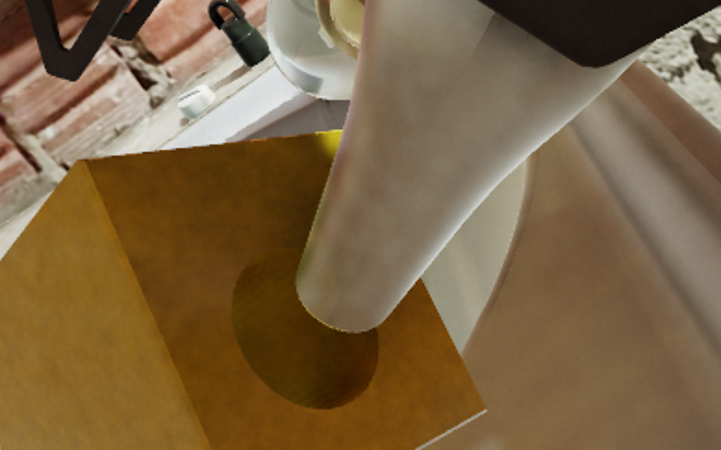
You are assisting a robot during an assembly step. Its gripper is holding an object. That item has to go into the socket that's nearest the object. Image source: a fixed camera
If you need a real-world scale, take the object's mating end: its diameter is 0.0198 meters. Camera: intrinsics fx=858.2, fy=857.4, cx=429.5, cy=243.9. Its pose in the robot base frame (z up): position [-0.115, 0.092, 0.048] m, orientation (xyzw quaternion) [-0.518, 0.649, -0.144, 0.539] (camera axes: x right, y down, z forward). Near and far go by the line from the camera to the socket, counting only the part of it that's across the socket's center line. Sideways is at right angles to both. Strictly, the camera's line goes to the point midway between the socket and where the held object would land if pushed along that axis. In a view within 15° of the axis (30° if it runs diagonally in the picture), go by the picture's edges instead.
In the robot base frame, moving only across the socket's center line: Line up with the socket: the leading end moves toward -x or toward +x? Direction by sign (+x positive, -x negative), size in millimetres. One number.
-3.1
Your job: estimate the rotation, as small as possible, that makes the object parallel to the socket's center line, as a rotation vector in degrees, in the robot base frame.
[18, -5, -3]
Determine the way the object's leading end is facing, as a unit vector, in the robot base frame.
[0.16, 0.85, -0.51]
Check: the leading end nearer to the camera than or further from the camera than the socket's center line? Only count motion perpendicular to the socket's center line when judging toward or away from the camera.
Further
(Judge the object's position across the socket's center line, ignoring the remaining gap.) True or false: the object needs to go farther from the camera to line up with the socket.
False
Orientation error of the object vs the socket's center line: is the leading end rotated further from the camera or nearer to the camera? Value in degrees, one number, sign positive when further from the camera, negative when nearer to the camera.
3
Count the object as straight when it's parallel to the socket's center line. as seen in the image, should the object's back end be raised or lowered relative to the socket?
it should be lowered.
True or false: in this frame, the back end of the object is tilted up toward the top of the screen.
True
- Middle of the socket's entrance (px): [309, 325]
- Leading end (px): [342, 293]
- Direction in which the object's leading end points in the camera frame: [-0.40, 0.65, 0.64]
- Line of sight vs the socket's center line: 41°
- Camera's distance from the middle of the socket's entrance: 10.4 cm
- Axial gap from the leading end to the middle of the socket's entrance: 4.5 mm
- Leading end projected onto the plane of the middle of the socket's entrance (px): [321, 308]
